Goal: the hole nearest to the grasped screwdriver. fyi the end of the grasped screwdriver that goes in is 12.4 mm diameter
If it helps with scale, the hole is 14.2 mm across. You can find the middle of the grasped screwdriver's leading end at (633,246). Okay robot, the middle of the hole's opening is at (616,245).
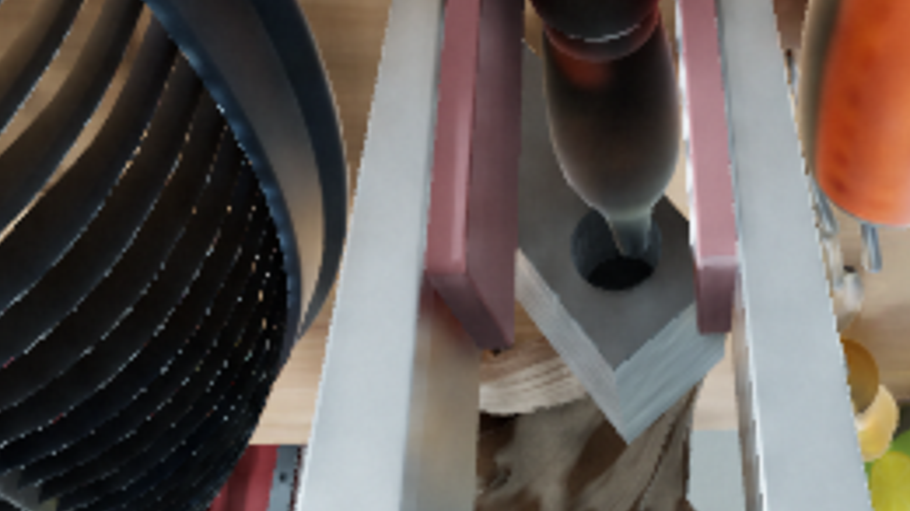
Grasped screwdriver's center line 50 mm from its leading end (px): (607,53)
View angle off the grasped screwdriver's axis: 26°
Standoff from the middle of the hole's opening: 0.1 mm
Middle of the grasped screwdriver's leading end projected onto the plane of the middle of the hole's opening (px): (633,246)
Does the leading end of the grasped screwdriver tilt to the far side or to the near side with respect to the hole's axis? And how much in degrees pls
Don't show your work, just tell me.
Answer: Near side, 4°
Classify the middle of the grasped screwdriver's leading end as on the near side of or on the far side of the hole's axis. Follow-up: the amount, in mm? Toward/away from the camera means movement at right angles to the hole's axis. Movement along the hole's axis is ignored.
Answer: Near side, 0.6 mm
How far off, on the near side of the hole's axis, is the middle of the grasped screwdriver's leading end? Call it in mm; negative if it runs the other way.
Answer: 0.6
